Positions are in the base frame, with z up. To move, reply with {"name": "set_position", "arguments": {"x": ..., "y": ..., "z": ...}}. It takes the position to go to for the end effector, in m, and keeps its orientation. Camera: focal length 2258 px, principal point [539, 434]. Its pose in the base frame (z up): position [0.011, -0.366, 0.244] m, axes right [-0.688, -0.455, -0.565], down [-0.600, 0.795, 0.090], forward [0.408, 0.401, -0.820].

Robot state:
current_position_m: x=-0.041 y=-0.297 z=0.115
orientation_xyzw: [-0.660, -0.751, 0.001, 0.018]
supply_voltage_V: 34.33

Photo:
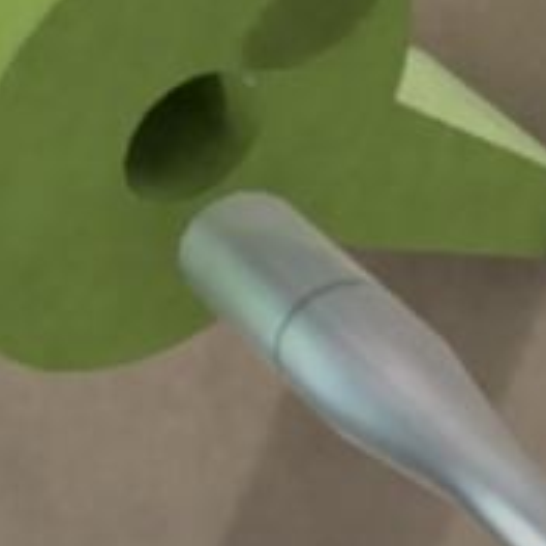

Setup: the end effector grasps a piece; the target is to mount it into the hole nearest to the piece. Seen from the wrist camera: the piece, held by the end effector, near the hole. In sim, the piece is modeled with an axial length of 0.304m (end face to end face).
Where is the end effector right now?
x=-0.041 y=-0.297 z=0.115
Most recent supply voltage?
34.33 V
